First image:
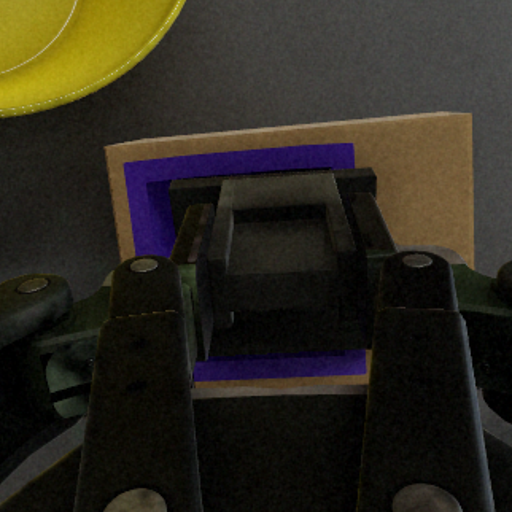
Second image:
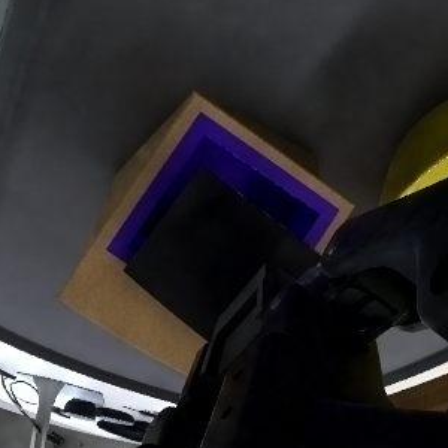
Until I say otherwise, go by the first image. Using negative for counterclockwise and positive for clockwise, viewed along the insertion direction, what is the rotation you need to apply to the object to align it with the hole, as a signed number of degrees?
-2°
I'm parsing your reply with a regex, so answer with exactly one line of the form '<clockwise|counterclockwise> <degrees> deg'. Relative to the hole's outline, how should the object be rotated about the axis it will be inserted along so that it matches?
counterclockwise 2 deg
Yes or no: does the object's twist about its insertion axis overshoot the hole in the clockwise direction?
Yes
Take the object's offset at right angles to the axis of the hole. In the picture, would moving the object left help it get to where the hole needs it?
Yes
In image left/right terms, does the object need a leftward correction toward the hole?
Yes
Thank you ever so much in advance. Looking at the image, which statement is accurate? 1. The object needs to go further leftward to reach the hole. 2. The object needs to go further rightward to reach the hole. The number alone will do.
1
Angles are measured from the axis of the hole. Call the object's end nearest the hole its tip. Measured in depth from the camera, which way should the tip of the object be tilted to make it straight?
Away from the camera
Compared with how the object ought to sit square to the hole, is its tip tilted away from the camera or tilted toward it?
Toward it
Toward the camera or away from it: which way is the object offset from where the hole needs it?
Toward
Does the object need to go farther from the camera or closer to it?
Farther from the camera, by 7 mm.
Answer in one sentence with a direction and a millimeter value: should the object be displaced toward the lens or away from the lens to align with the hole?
It should be displaced 7 mm away from the lens.
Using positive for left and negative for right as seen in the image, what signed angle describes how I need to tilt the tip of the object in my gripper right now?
-8°
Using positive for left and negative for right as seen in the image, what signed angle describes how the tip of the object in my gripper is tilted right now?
8°
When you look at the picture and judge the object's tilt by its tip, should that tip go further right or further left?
The tip should go further right.
